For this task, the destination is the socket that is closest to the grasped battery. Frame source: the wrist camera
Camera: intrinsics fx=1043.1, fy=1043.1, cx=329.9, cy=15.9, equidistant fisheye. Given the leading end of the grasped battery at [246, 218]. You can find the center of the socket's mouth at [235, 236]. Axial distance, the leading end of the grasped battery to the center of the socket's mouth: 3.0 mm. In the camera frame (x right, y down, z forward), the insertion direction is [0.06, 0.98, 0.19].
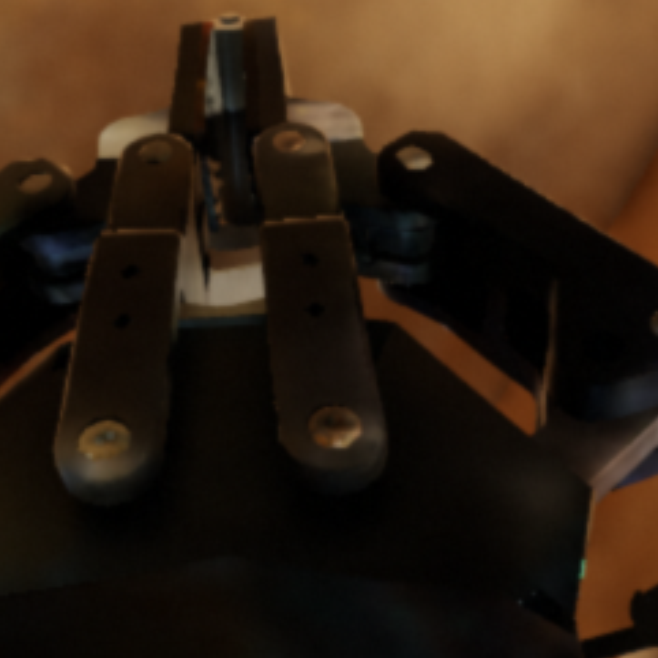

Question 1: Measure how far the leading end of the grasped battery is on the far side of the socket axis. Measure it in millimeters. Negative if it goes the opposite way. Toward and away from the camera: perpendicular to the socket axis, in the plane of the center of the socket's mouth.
2.1

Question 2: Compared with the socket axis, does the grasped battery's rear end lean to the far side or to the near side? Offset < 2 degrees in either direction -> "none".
Near side

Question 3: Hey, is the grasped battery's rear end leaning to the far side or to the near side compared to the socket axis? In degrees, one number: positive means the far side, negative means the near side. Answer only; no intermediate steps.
-6

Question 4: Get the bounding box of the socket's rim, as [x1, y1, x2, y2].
[198, 222, 272, 250]

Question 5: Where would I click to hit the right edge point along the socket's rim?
[272, 232]

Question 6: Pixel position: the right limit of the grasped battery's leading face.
[272, 215]

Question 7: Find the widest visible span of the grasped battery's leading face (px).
50

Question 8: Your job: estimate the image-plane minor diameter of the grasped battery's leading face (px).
23

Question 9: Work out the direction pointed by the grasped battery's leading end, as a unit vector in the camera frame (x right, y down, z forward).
[0.05, 0.96, 0.29]

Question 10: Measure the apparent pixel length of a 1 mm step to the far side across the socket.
1.8

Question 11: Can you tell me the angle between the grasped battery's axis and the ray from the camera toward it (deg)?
62

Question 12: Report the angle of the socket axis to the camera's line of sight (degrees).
68

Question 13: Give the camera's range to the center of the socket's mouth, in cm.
21.8 cm

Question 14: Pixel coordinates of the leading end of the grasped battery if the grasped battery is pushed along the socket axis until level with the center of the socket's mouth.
[248, 231]

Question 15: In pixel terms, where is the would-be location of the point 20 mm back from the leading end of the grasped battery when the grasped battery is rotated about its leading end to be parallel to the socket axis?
[238, 126]
